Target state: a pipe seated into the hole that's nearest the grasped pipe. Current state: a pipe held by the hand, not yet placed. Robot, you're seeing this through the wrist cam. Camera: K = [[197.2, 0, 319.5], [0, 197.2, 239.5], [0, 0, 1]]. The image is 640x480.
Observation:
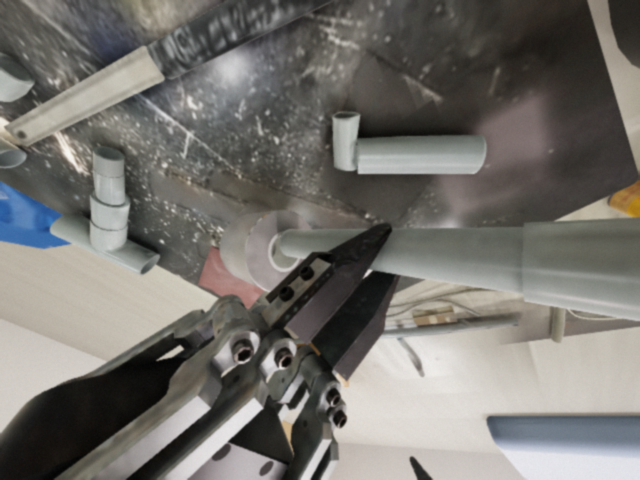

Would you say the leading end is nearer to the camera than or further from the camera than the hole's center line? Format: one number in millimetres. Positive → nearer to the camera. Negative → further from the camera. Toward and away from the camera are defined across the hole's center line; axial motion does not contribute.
-1.1

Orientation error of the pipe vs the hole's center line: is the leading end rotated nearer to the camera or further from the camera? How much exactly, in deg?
further, 0.8°

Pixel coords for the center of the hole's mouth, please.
[285, 251]

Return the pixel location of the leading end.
[289, 242]

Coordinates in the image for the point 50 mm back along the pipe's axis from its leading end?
[336, 246]

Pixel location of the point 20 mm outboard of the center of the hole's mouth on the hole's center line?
[301, 253]

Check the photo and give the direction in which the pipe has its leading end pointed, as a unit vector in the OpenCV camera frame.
[-0.68, -0.03, 0.74]

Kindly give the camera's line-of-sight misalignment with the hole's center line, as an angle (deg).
33.8°

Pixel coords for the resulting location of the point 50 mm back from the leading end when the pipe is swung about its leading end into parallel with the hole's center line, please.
[336, 247]

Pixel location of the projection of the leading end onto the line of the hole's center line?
[287, 251]
